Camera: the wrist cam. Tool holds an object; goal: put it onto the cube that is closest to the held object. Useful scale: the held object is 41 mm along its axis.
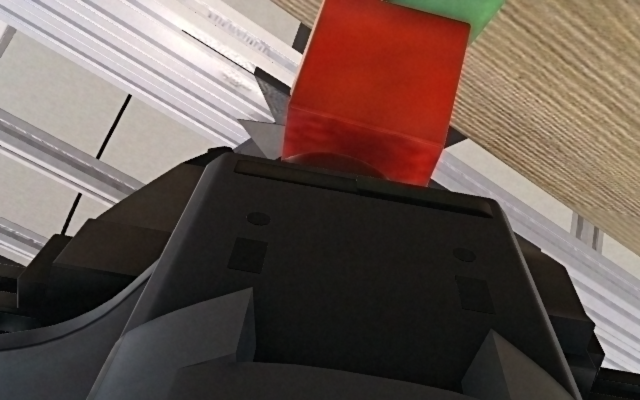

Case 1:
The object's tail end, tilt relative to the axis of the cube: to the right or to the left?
right
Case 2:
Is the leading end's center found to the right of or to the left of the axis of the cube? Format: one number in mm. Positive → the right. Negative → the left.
-2.8
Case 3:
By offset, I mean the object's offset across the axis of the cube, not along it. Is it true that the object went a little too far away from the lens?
Yes
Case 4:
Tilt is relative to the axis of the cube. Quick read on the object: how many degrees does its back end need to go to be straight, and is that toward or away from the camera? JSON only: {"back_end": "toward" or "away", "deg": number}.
{"back_end": "away", "deg": 18}
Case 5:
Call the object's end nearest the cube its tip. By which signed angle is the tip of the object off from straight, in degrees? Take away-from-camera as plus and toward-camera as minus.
+18°
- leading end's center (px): [328, 206]
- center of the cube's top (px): [354, 168]
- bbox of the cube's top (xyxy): [277, 104, 448, 221]
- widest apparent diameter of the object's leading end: 156 px
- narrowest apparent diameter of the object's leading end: 108 px
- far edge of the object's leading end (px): [316, 255]
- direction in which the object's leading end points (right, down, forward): [0.12, -0.70, 0.70]
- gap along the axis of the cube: 9.3 mm
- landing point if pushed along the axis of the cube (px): [340, 165]
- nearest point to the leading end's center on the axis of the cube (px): [342, 209]
